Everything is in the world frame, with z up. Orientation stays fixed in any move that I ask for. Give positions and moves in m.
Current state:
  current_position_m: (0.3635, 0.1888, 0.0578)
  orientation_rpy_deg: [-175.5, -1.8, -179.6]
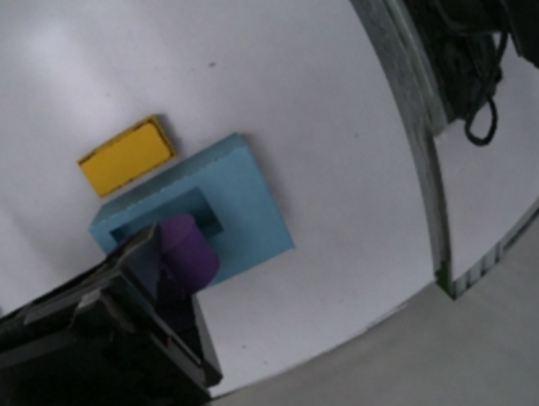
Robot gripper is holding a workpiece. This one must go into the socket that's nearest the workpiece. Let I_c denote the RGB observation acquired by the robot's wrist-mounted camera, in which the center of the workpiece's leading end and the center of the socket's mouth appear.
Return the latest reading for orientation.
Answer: [-175.5, -1.8, -179.6]
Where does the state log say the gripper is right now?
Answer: (0.3635, 0.1888, 0.0578)
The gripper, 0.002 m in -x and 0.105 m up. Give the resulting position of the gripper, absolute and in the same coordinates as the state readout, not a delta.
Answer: (0.3615, 0.1888, 0.1628)
